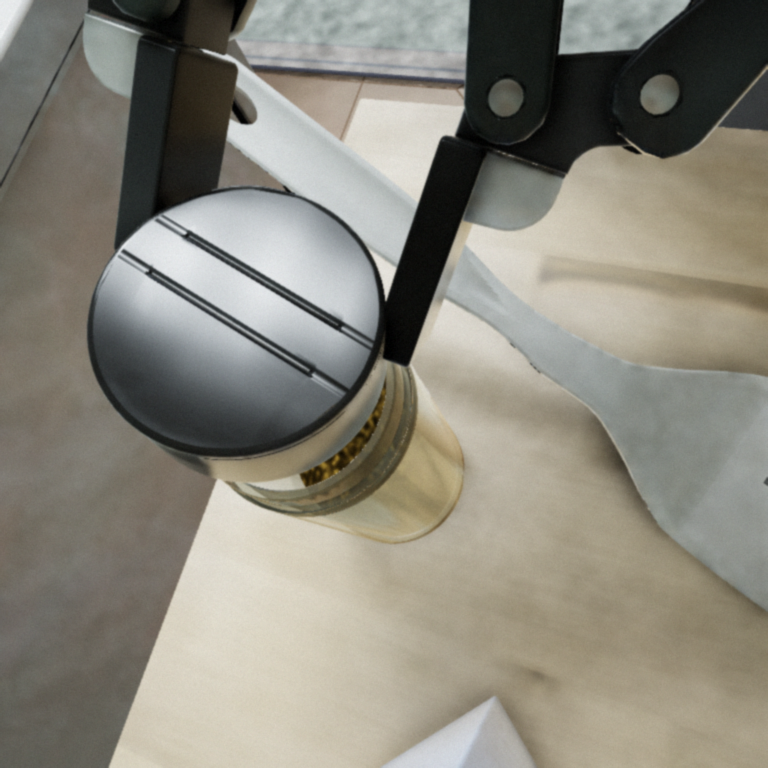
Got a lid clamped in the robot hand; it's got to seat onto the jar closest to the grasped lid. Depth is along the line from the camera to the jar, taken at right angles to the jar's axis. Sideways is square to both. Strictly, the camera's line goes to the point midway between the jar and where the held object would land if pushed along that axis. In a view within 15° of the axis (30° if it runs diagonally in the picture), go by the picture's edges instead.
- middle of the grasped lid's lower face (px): (259, 355)
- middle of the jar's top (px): (288, 389)
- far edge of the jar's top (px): (216, 332)
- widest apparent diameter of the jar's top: 222 px
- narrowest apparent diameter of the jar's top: 194 px
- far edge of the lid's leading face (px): (171, 281)
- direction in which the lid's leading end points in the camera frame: [0.00, 0.34, 0.94]
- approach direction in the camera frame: [0.25, 0.31, 0.92]
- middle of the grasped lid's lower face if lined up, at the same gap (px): (272, 377)
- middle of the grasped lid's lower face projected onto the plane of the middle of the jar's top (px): (275, 368)
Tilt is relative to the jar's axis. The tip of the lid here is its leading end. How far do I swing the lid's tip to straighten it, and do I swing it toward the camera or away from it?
10°, toward the camera
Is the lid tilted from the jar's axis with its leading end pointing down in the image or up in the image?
down
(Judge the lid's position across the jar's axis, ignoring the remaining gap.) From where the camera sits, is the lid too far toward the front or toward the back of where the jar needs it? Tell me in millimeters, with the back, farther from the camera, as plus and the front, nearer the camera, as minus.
+5.4 mm
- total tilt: 15°
